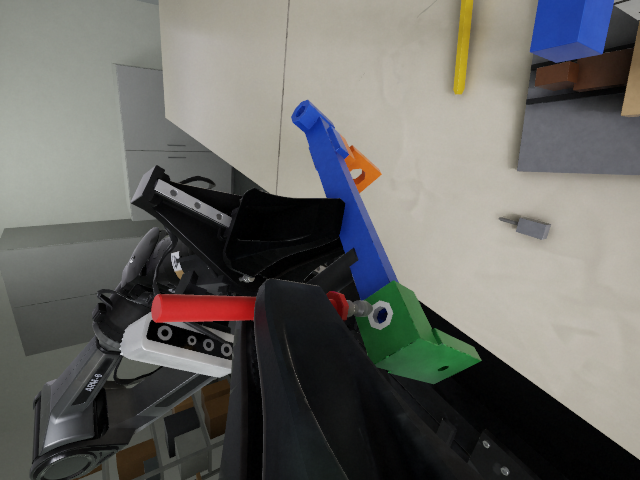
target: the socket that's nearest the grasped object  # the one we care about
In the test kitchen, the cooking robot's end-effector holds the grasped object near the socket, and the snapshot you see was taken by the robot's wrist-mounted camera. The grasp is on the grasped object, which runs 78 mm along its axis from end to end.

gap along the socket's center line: 7 mm
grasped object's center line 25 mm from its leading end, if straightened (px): (327, 289)
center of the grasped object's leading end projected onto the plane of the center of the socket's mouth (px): (380, 313)
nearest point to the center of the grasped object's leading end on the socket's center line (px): (369, 310)

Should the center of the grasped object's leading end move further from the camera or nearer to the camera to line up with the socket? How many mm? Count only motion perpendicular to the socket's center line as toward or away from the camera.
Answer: 0 mm
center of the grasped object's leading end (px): (370, 308)

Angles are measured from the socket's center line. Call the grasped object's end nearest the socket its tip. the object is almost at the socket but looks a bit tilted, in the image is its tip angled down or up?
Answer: its tip is angled up.

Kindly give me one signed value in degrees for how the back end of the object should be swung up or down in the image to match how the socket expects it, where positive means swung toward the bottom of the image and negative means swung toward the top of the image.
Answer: -14.6°
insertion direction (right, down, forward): [0.66, 0.39, 0.64]
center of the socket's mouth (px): (380, 315)
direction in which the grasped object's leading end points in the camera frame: [0.72, 0.14, 0.68]
